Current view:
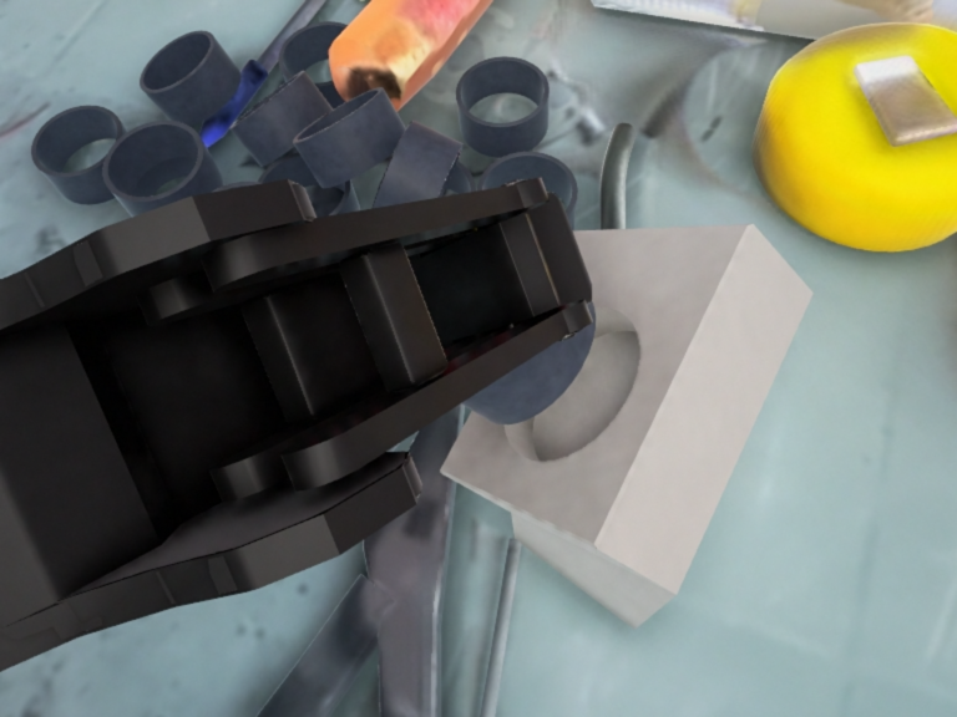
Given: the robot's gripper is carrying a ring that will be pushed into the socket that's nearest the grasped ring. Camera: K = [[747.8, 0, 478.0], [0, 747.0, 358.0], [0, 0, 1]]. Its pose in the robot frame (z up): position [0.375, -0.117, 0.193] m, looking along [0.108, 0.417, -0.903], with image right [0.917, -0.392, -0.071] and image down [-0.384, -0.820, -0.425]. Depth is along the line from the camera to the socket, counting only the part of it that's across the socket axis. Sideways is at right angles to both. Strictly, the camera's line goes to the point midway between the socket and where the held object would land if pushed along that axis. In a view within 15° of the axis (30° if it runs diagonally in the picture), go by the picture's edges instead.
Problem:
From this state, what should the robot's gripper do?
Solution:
Move the ring 3 mm toward the camera. Then guide it straight in.
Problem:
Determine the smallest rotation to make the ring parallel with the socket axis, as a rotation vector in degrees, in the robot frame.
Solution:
[-1, 0, -1]
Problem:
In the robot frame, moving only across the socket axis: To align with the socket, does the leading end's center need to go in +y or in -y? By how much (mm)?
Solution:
3 mm -y
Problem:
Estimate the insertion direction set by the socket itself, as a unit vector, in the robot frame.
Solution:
[0.51, -0.46, -0.73]
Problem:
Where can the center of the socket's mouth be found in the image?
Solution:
(567, 381)
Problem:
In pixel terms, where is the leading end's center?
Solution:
(530, 351)
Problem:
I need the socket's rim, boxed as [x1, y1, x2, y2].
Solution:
[503, 307, 640, 460]
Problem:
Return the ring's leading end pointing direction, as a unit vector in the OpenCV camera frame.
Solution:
[0.69, 0.47, 0.54]
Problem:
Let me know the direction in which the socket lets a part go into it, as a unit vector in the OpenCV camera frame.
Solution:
[0.70, 0.49, 0.52]
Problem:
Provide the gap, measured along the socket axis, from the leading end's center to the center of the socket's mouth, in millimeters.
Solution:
9
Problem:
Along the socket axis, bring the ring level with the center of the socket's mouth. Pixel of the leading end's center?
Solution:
(560, 373)
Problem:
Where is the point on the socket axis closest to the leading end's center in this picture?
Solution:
(536, 359)
